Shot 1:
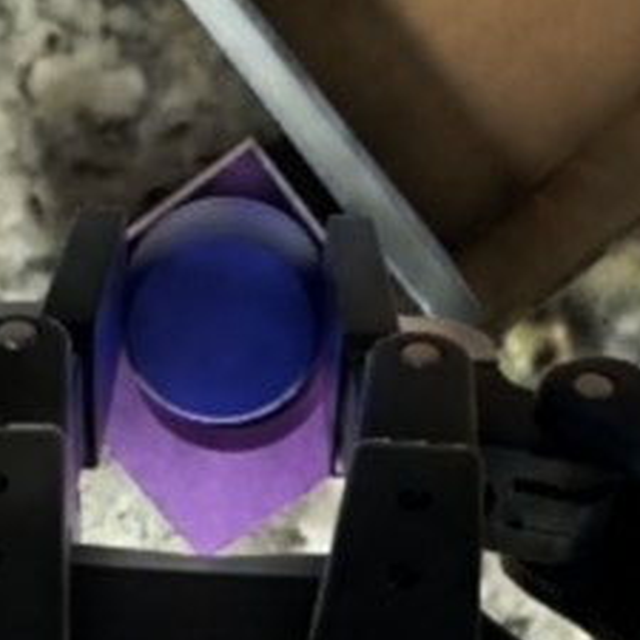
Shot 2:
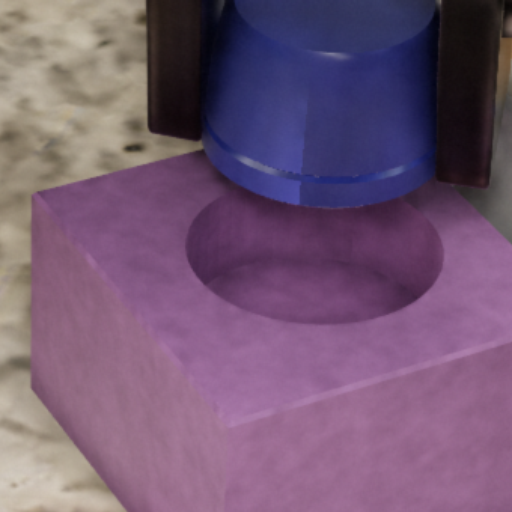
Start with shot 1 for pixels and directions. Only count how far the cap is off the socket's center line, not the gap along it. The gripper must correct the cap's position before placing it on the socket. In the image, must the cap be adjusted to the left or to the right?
To the right
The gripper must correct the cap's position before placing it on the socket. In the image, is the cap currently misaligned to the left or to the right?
To the left
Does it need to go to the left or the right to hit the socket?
right
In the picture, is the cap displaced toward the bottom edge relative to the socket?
No
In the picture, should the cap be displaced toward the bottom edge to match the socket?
Yes
